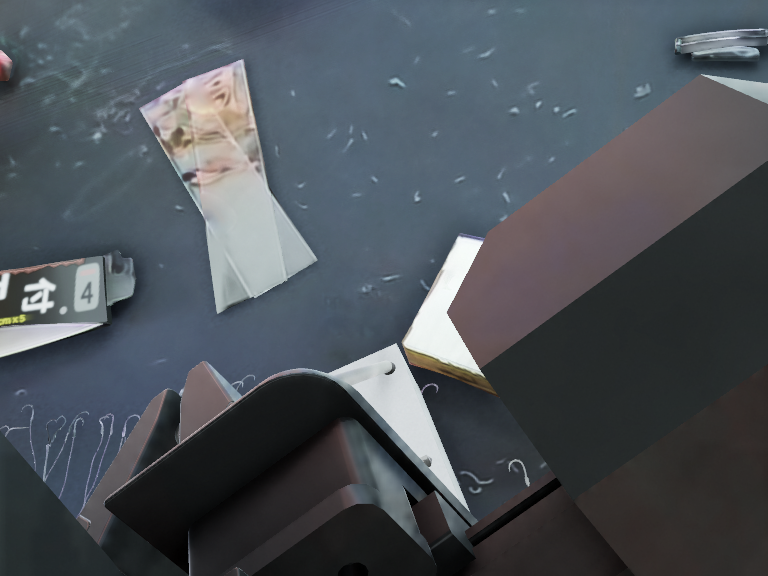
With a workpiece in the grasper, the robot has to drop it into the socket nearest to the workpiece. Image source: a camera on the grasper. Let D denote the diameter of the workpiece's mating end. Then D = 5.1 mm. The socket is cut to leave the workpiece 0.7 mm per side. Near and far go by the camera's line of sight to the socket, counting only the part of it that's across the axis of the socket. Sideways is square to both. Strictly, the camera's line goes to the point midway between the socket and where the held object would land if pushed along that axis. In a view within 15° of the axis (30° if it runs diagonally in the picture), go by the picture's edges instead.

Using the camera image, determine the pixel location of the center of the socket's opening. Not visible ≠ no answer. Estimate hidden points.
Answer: [388, 368]

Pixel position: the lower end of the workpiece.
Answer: [386, 366]

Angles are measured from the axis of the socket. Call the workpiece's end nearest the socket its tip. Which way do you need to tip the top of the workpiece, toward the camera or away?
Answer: away

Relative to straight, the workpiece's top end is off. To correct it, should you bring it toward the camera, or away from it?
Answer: away

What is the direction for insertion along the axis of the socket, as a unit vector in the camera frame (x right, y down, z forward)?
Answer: [0.27, 0.56, 0.78]

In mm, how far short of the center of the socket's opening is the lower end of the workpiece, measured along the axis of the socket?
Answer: 2.0 mm

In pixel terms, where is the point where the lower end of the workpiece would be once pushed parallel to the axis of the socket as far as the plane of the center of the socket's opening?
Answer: [387, 368]

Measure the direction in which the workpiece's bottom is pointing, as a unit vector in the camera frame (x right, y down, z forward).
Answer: [0.15, 0.03, 0.99]

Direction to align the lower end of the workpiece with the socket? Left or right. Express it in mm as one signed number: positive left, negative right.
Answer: -0.4
